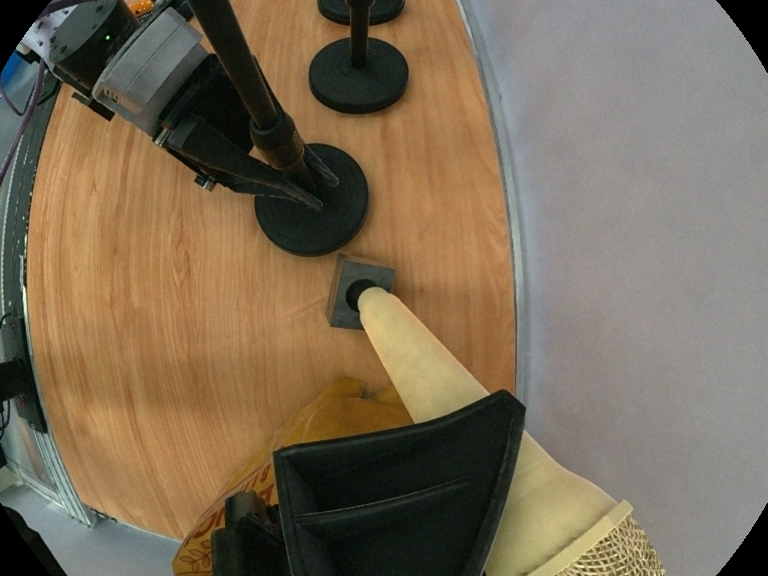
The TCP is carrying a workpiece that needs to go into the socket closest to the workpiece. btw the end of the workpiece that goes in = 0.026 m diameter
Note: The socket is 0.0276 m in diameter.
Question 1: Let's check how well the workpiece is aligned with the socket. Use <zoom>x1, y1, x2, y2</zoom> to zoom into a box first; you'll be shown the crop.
<zoom>320, 270, 440, 390</zoom>
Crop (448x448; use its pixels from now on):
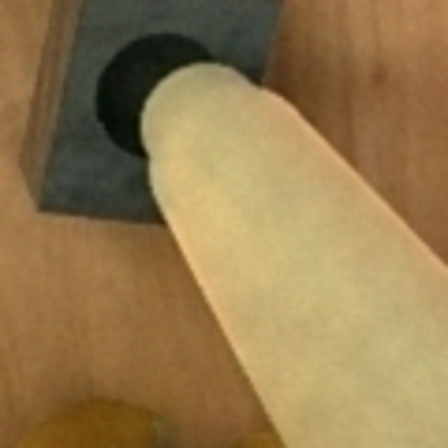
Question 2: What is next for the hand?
Move the workpiece 7.1 mm to the left and 4.2 mm toward the top of the picture. Then push it straight in.
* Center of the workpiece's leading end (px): (199, 119)
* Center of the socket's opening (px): (160, 96)
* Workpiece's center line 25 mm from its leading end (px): (236, 170)
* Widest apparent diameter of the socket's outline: 134 px
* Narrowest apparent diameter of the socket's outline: 120 px
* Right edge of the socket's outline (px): (224, 89)
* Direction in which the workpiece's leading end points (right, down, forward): [-0.31, -0.35, 0.89]
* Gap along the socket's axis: 4.3 mm
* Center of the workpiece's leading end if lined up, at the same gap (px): (166, 104)
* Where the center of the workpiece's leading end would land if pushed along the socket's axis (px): (193, 111)
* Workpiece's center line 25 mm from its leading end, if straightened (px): (238, 166)
